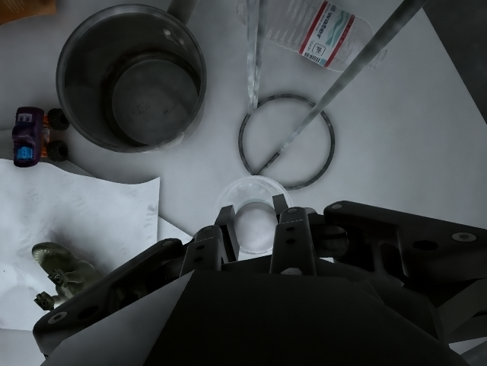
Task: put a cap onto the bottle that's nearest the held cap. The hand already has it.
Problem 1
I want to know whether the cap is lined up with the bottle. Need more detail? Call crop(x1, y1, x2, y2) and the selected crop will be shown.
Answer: crop(220, 160, 320, 260)
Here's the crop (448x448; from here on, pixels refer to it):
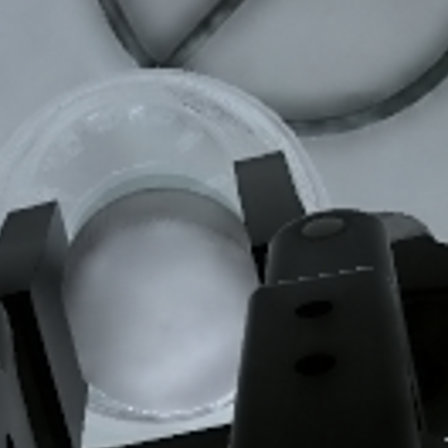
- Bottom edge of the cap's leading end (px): (164, 378)
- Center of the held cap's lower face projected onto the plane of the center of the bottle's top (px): (160, 275)
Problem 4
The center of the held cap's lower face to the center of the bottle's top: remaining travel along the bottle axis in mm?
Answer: Unclear from nearly end-on: roughly 1 to 19 mm. A look from the side would help.
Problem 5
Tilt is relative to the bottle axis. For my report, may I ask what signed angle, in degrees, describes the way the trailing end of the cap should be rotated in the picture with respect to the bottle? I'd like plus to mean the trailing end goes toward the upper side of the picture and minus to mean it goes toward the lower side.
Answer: +17°
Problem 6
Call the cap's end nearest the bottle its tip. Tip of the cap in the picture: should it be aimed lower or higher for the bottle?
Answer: lower
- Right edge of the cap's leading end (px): (267, 286)
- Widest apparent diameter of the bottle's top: 201 px
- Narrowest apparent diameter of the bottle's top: 194 px
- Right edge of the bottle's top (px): (262, 273)
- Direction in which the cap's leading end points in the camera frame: [0.03, -0.27, 0.96]
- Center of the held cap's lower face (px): (164, 284)
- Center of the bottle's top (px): (162, 273)
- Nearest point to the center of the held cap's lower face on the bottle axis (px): (166, 282)
